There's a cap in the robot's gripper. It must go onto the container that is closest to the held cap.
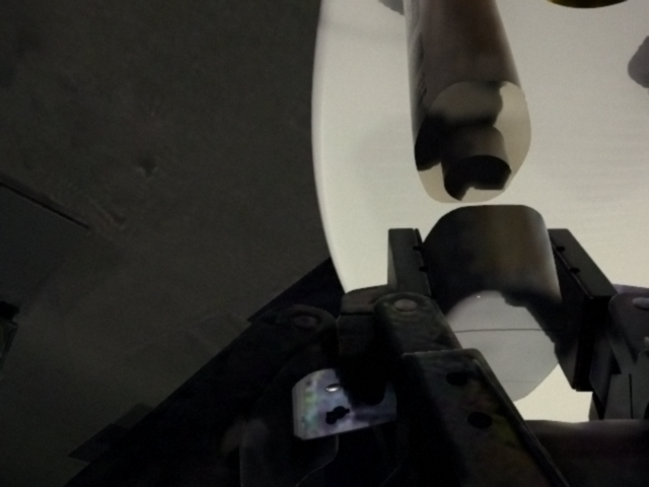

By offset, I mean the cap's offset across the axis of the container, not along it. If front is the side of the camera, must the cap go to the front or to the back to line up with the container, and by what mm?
To the back, 4.1 mm.
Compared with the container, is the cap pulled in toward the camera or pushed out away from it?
Pulled in
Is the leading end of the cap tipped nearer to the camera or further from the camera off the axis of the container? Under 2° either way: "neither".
neither
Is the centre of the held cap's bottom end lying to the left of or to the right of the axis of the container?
Left
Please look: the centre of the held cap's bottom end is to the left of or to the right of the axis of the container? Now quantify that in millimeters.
3.3 mm left
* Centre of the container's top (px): [478, 179]
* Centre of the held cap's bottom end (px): [480, 271]
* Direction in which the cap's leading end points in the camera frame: [0.01, -0.76, 0.65]
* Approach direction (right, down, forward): [0.02, -0.77, 0.64]
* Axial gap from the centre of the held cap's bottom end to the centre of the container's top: 33.2 mm
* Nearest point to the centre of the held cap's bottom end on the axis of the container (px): [495, 279]
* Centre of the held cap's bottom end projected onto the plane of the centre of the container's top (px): [464, 171]
